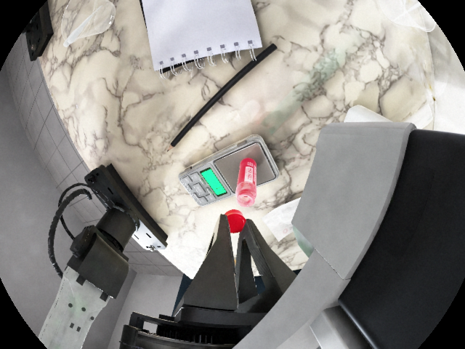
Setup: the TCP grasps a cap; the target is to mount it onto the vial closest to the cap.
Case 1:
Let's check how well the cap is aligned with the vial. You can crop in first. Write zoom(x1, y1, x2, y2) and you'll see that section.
zoom(200, 160, 300, 260)
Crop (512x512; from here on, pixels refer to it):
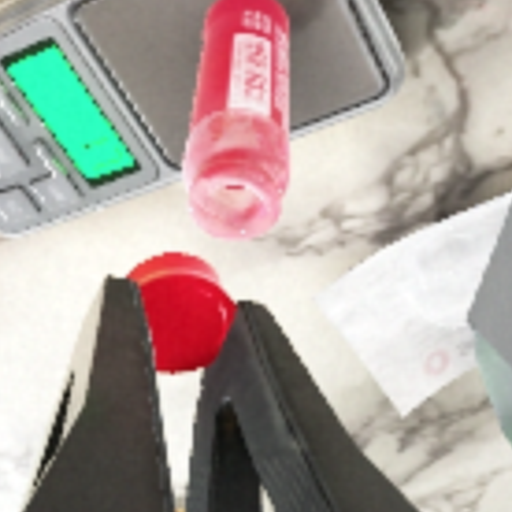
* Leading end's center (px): (171, 294)
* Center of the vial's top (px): (234, 208)
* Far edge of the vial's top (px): (229, 243)
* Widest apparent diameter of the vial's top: 95 px
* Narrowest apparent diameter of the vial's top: 70 px
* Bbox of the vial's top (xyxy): [186, 172, 281, 243]
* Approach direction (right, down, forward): [0.11, -0.54, 0.83]
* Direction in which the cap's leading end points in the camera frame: [-0.09, -0.34, 0.94]
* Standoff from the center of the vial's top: 16.0 mm
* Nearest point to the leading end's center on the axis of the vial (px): (228, 278)
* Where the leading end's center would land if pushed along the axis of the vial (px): (181, 225)
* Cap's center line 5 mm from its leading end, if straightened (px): (167, 318)

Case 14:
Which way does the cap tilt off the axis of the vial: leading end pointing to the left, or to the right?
Left

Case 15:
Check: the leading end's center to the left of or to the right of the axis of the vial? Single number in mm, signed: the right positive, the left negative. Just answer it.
-8.5

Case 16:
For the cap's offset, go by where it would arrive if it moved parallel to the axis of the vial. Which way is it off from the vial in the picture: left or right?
Left

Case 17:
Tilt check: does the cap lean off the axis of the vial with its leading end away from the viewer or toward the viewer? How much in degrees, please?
14° away

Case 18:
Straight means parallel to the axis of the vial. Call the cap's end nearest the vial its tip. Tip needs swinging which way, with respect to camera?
Toward the camera.

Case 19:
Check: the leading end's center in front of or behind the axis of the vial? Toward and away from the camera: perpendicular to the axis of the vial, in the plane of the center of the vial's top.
Behind

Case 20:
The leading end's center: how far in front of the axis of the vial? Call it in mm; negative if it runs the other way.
-5.1
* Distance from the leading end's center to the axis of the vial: 9.9 mm
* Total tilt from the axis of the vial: 17°
